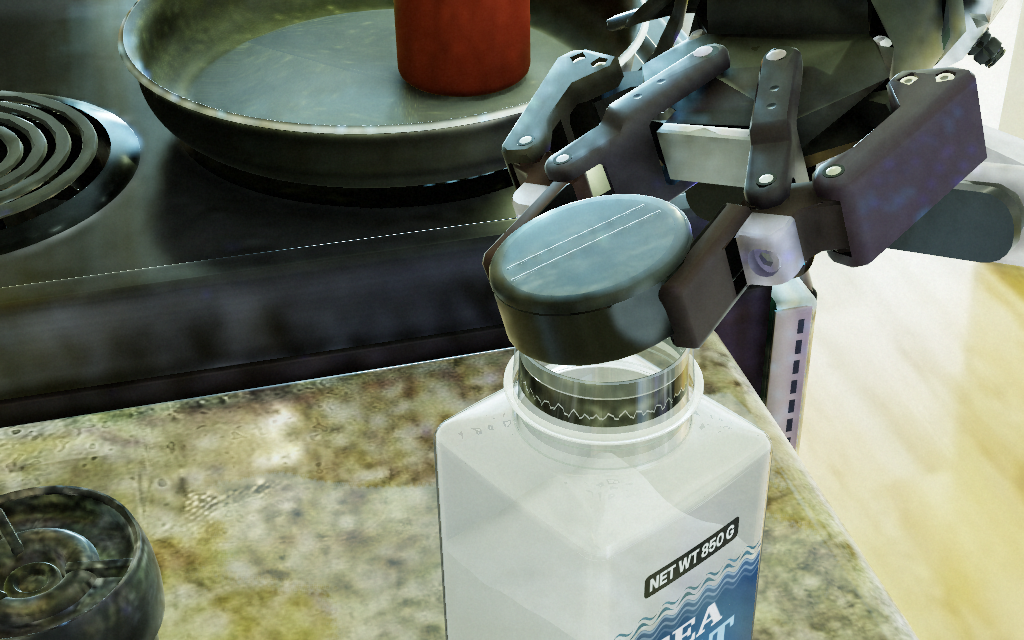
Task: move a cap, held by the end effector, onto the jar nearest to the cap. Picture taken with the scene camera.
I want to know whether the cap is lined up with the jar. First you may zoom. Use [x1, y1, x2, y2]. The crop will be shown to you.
[400, 130, 780, 510]
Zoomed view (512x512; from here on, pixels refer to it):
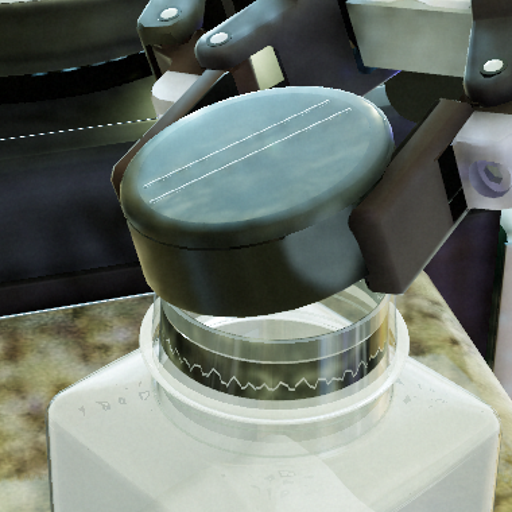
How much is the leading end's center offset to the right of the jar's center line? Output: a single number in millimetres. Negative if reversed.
-0.2
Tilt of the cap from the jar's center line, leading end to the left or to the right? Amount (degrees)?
14° right
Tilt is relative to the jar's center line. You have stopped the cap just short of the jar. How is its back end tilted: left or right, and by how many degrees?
Left, 14°
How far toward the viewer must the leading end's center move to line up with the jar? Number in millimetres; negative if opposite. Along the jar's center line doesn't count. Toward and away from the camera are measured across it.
0.2
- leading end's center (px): (275, 237)
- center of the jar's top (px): (275, 272)
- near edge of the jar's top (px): (273, 344)
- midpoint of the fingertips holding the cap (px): (241, 247)
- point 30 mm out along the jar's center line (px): (278, 145)
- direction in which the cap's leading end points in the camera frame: [0.26, 0.81, 0.52]
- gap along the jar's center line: 8.5 mm
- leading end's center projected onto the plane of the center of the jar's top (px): (274, 272)
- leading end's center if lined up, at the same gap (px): (276, 237)
